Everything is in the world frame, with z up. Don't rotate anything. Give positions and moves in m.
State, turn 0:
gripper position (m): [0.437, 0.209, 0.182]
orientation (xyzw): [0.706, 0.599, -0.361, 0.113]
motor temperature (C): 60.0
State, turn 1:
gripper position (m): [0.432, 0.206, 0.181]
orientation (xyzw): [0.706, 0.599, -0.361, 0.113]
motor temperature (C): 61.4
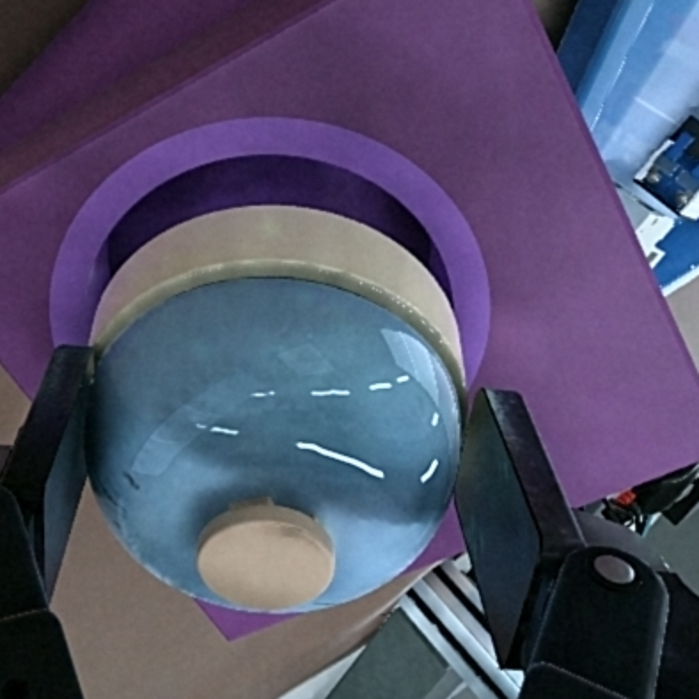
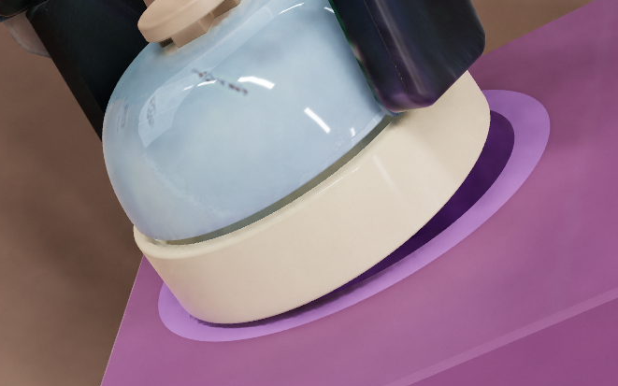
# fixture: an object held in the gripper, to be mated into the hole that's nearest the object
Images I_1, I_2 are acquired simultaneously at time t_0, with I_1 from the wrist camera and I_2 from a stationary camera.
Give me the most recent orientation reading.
[0.706, 0.599, -0.361, 0.113]
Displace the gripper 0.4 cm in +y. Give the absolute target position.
[0.432, 0.210, 0.181]
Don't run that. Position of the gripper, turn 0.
[0.437, 0.209, 0.182]
